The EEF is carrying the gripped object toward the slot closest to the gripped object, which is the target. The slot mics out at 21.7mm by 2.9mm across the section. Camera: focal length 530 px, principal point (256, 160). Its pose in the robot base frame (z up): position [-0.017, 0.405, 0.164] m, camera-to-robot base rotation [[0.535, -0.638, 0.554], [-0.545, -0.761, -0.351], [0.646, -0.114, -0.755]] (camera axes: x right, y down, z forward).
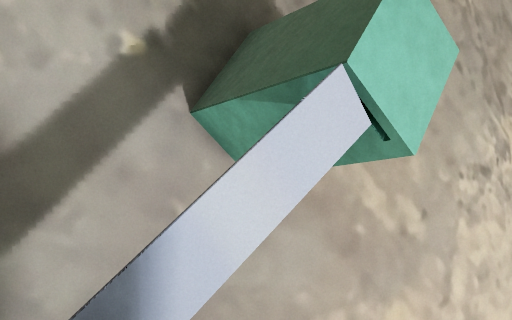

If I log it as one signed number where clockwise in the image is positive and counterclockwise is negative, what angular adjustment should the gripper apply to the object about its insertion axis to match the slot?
-4.1°

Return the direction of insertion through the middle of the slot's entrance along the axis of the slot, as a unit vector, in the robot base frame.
[0.99, 0.13, 0.00]

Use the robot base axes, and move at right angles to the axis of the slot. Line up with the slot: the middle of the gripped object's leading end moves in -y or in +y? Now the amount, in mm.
-y, 11 mm

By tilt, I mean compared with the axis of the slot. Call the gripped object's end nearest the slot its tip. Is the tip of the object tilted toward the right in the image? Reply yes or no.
yes

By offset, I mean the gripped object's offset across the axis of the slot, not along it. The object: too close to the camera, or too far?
Too close
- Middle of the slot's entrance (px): (368, 115)
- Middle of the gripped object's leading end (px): (355, 94)
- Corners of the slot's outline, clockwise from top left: (343, 89), (351, 86), (391, 140), (383, 141)
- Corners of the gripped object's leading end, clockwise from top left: (339, 64), (342, 63), (371, 123), (368, 123)
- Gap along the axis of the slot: 4 mm
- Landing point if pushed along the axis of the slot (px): (361, 84)
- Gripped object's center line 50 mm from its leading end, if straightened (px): (274, 245)
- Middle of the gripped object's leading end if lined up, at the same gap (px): (362, 125)
